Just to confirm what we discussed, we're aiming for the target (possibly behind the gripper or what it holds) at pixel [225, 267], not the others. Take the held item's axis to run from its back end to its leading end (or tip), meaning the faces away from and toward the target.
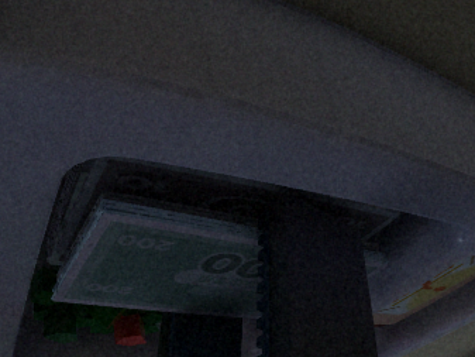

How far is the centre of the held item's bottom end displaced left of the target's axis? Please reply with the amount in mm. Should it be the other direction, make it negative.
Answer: -0.3
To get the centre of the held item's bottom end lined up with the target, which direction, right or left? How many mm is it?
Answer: left, 0.3 mm
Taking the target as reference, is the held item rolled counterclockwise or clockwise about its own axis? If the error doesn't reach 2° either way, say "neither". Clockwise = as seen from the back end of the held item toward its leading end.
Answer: neither
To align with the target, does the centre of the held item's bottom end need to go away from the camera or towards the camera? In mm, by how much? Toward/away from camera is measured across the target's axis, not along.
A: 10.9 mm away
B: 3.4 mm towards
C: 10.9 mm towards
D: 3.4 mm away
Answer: D
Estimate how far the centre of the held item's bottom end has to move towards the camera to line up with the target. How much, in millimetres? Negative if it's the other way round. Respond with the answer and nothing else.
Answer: -3.4
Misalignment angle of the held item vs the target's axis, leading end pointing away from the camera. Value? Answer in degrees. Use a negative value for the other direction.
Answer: 1
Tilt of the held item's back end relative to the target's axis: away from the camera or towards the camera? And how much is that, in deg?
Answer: towards, 1°
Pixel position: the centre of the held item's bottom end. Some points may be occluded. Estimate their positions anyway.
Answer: (227,271)
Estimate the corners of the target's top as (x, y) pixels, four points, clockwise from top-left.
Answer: (102,197), (382,249), (295,306), (54,285)
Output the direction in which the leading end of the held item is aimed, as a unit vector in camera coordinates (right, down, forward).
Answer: [-0.16, -0.88, 0.46]
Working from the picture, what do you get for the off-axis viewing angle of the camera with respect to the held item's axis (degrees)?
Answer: 64°
